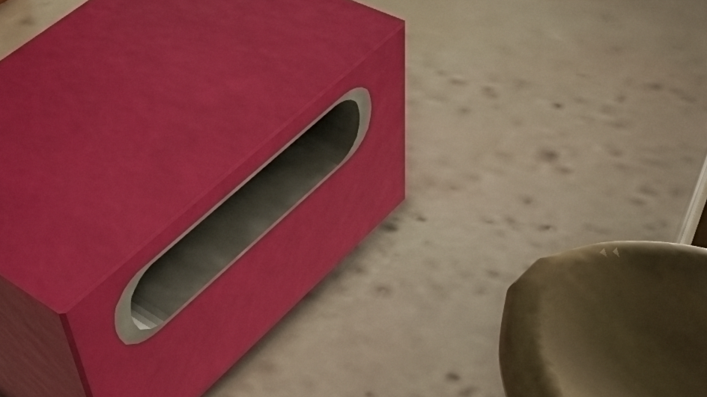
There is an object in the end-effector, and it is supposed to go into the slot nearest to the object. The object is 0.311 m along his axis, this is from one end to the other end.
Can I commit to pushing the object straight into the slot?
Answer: No. Tilt the object's back end 9° toward the top of the picture and 8° toward the viewer, pivoting on its leading end. Move the object 9.1 mm toward the bottom of the picture and 6.5 mm toward the viewer. Then slide it straight in.
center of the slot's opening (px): [253, 209]
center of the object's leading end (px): [519, 277]
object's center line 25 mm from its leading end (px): [670, 383]
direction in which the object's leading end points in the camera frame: [-0.72, -0.57, 0.38]
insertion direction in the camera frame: [-0.74, -0.43, 0.51]
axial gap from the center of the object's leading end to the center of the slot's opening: 41.2 mm
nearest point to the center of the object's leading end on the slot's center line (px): [476, 327]
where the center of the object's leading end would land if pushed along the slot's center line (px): [297, 168]
